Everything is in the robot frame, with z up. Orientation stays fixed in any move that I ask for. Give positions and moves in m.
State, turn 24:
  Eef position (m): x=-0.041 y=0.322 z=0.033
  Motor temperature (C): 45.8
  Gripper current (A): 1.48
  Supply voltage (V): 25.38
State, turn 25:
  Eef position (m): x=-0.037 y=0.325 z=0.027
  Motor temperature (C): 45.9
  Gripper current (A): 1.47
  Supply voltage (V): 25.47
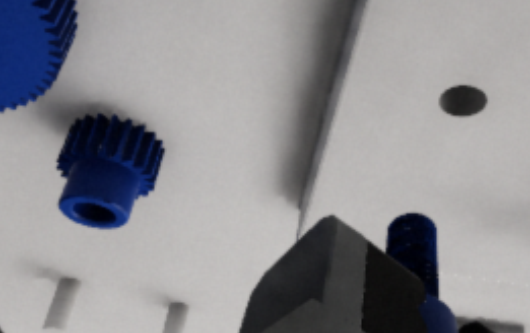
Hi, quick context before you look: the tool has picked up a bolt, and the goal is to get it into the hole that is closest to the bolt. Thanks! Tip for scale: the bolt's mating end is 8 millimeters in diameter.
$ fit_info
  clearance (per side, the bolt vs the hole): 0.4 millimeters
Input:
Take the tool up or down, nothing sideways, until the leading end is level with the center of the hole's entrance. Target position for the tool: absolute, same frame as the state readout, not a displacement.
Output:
x=-0.037 y=0.325 z=-0.002
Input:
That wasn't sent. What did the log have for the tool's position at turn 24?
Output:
x=-0.041 y=0.322 z=0.033
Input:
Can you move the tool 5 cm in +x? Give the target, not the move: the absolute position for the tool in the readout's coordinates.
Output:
x=0.013 y=0.325 z=0.027
